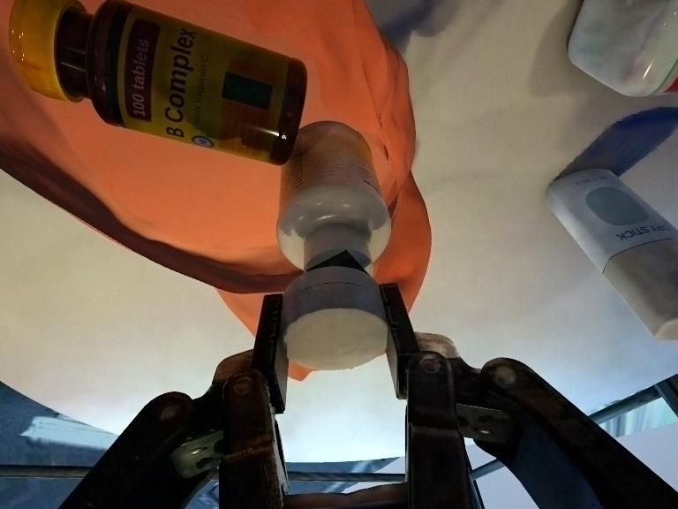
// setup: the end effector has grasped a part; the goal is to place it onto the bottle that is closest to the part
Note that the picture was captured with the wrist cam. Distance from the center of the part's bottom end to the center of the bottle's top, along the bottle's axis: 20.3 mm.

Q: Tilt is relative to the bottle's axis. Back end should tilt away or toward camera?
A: away
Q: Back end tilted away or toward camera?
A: toward
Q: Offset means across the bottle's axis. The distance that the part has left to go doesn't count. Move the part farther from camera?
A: Yes
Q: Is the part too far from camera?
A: No
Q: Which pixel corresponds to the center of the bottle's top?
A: (338, 273)
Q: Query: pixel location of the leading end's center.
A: (332, 300)
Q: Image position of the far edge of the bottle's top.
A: (340, 295)
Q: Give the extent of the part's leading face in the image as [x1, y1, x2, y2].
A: [283, 266, 380, 329]
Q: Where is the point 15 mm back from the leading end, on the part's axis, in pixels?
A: (334, 333)
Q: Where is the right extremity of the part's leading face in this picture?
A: (381, 296)
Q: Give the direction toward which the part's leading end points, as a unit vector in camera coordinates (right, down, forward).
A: [-0.07, -0.69, 0.72]
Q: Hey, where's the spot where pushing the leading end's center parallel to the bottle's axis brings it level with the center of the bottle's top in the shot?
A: (328, 262)
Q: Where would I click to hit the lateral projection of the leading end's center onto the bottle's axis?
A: (343, 311)
